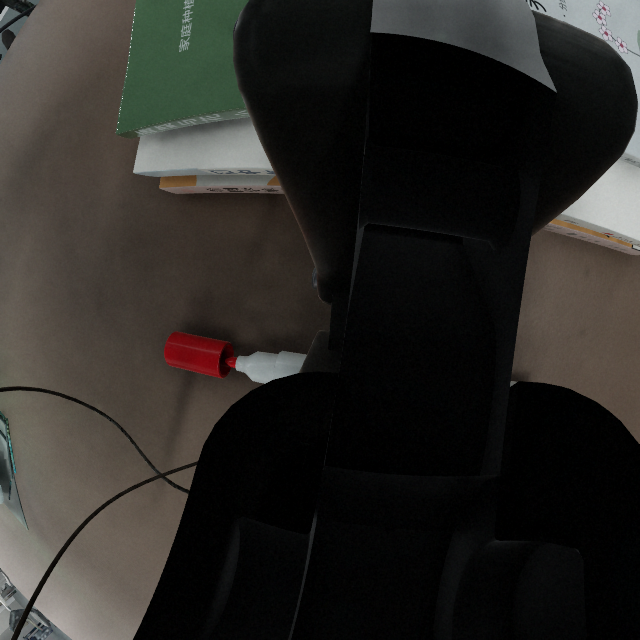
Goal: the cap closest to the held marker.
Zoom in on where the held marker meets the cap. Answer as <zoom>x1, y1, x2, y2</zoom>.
<zoom>190, 310, 290, 410</zoom>
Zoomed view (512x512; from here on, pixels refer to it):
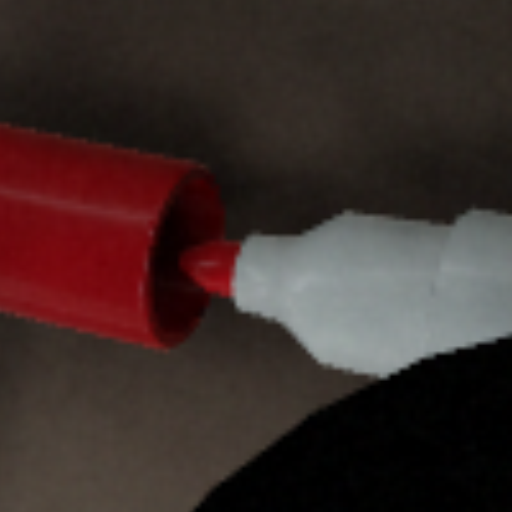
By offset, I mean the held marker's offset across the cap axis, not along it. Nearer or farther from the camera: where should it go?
farther
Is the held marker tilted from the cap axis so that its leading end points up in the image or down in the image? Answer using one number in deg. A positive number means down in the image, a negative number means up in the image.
1
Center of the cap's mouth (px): (186, 257)
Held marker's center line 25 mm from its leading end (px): (464, 310)
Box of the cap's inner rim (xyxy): [151, 180, 219, 335]
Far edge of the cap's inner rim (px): (215, 264)
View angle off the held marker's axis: 67°
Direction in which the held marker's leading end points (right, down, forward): [-0.98, -0.13, 0.14]
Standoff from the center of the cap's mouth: 1 mm
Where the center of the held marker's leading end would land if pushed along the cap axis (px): (169, 256)
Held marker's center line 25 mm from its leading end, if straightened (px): (462, 316)
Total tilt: 1°
